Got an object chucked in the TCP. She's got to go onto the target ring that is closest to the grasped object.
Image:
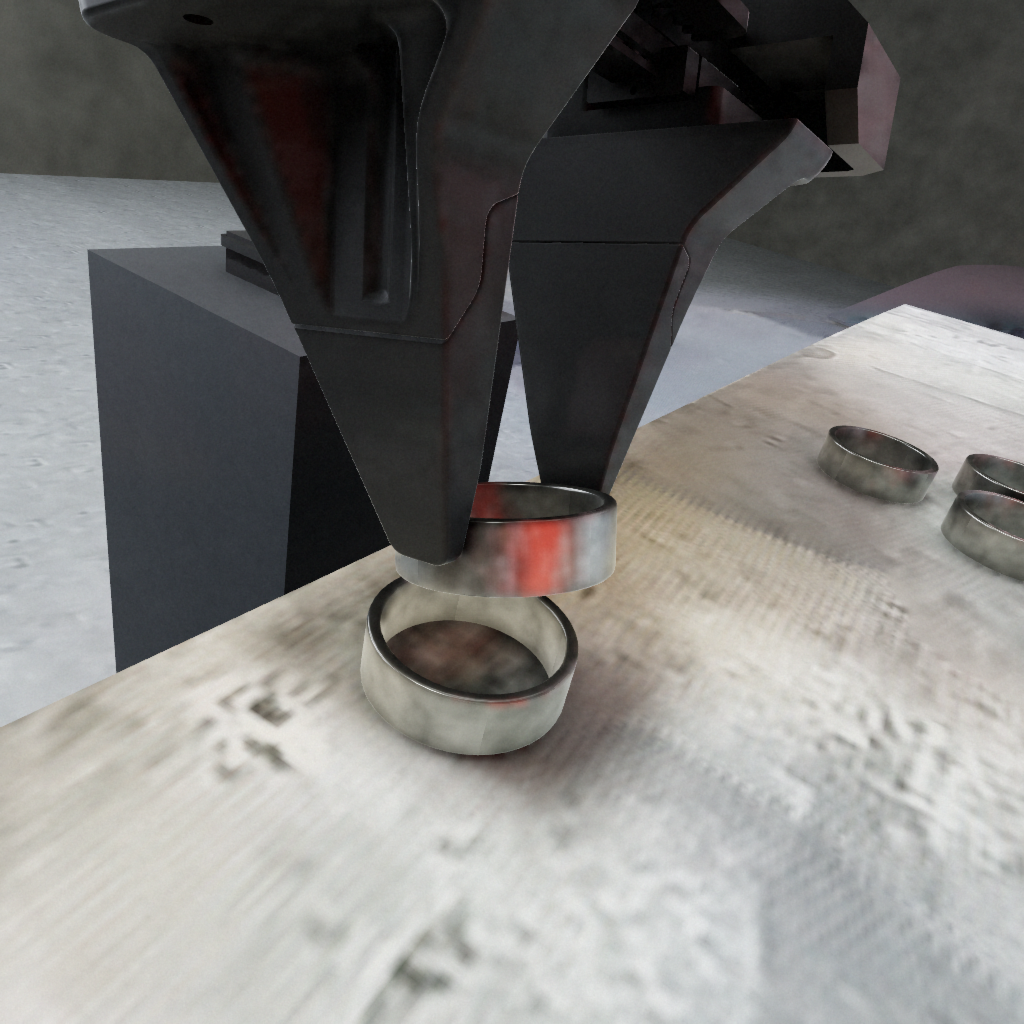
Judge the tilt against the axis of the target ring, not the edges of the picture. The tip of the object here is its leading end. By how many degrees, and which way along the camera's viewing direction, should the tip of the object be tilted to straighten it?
17° away from the camera

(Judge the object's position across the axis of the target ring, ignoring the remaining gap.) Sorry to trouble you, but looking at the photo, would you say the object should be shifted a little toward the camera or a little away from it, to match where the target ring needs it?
toward

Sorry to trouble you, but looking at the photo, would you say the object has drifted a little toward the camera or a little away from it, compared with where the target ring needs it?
away

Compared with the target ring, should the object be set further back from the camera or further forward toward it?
Further forward

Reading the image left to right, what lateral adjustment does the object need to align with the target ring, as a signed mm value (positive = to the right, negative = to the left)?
-3 mm

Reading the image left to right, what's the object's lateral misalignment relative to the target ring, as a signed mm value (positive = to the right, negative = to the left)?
+3 mm

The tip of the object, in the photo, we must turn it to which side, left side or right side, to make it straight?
left

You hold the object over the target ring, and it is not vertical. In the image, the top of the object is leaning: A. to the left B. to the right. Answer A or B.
A

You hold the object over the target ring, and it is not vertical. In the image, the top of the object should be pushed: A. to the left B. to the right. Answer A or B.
B
